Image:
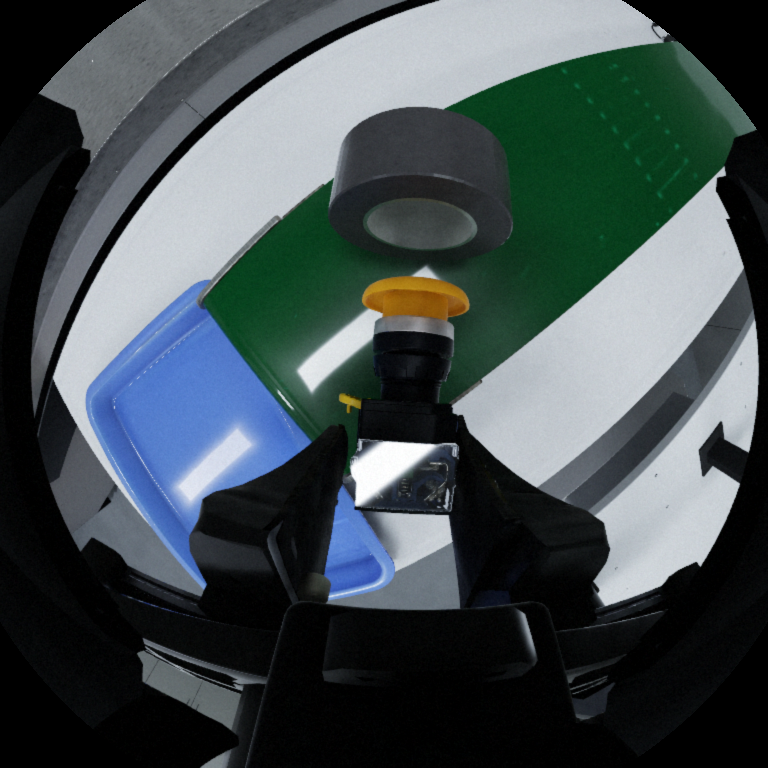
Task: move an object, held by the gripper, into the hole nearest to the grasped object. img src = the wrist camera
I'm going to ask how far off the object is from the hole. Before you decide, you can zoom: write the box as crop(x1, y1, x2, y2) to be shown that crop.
crop(170, 140, 620, 590)
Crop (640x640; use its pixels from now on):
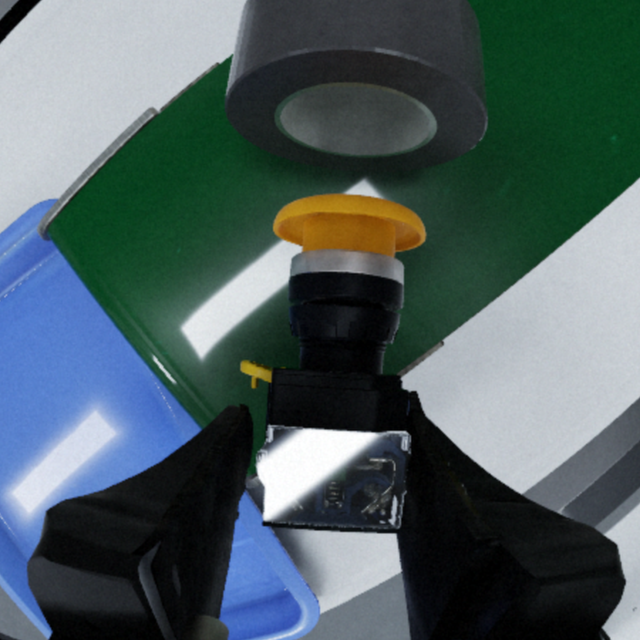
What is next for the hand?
Swing the object's rear end 2.8° further from the camera, pivoting on its leading end. Shift the object 3.6 mm nearer to the camera. Then push it straight in.
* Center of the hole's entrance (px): (355, 125)
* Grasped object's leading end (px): (350, 214)
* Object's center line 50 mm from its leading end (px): (337, 415)
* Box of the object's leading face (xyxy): [280, 188, 420, 234]
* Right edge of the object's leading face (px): (419, 219)
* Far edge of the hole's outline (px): (353, 154)
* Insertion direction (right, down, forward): [0.08, -1.00, -0.02]
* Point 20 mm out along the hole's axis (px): (351, 196)
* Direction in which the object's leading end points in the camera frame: [0.07, -1.00, 0.03]
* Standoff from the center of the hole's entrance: 23.8 mm
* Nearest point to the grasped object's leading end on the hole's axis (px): (350, 210)
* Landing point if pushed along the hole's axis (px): (355, 131)
